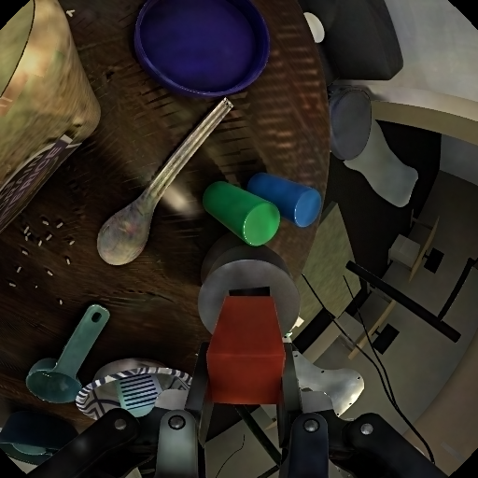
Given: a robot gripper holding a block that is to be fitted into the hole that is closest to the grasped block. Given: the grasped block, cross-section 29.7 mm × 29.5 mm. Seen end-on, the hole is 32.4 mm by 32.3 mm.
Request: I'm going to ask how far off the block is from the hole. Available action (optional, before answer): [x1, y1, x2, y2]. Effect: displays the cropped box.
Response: [170, 220, 350, 400]
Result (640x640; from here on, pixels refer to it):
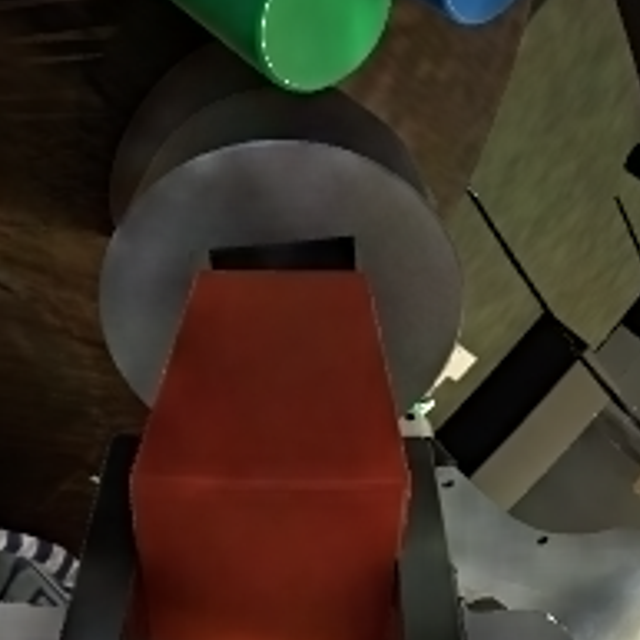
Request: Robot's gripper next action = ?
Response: Swing the block's tail end 5° away from the camera, pivoting on its leading end. Roll it 6° counterclockwise, as seen from its tail end. Move the block 0.002 m away from the camera. Then guide it straight in.
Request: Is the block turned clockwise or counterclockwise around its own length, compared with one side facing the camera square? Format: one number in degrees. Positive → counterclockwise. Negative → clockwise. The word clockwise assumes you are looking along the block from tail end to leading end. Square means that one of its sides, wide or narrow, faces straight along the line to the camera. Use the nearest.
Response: 2
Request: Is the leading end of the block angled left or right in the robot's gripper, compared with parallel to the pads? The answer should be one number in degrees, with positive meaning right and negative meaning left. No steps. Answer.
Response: 1
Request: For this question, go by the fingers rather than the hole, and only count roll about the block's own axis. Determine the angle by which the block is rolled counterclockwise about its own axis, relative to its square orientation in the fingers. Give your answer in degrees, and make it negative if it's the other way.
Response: 0
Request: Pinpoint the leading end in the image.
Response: (280, 345)
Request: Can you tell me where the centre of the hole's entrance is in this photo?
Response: (281, 318)
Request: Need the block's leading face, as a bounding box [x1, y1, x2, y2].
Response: [196, 266, 367, 414]
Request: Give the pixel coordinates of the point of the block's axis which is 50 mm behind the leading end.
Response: (270, 529)
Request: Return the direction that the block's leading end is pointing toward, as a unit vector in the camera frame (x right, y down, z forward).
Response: [0.07, -0.13, 0.99]
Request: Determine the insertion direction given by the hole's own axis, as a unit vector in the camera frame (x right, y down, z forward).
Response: [0.06, -0.21, 0.98]
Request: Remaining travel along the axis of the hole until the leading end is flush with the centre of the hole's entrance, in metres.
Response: 0.013 m
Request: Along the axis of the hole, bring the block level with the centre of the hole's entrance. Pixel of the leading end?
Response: (282, 308)
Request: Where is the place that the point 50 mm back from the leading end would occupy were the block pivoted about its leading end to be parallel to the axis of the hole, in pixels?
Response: (272, 552)
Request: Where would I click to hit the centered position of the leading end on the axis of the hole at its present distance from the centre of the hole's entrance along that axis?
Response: (279, 354)
